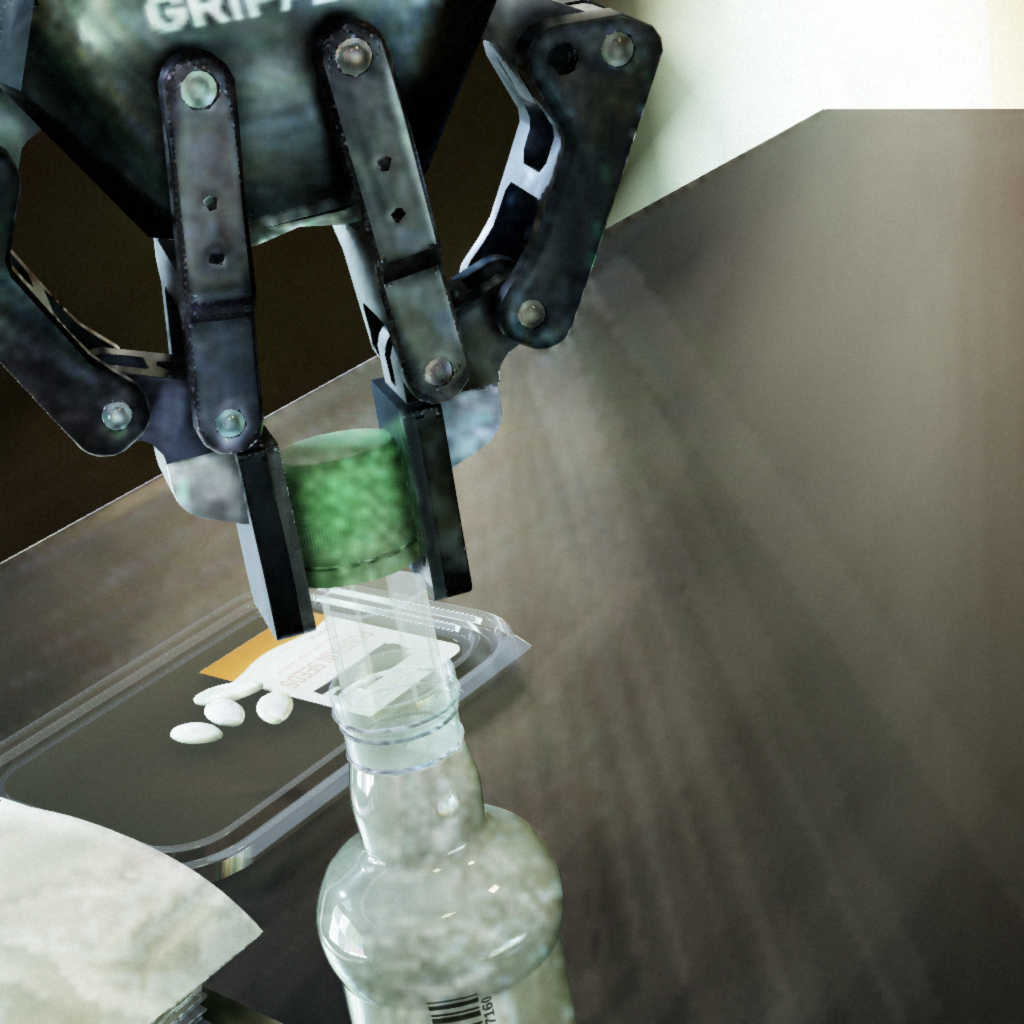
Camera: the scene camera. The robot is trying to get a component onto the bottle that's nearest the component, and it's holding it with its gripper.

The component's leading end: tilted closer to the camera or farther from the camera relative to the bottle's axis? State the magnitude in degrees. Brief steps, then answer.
Leading end at [355, 564]
20 mm back along its center line: [333, 461]
If it were straight, that would be at [334, 465]
The difference has a component of 4.2 px farther from the camera
At about 1.92 px/mm, that's 4.2 / 1.92 = 2.2 mm
Its back end leans asin(2.2 / 20) = 6° that way, so its leading end points closer to the camera
So: closer, 6°
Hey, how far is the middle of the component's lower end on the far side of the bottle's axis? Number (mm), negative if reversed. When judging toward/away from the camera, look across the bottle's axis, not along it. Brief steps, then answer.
Leading end at [355, 564], bottle at [373, 593]
Gap along the axis ≈ 4.6 mm
Pushed straight on, it lands at [360, 586]
Its miss has a component of 9.5 px farther from the camera
Scale that way ≈ 2.2 px/mm
Offset = 9.5 / 2.2 = 4.3 mm
So: +4.3
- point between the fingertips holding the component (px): [362, 597]
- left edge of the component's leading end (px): [289, 578]
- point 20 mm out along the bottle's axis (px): [351, 494]
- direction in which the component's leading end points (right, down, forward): [0.18, 0.94, 0.28]
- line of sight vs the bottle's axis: 66°
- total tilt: 6°
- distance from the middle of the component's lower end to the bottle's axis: 4.7 mm
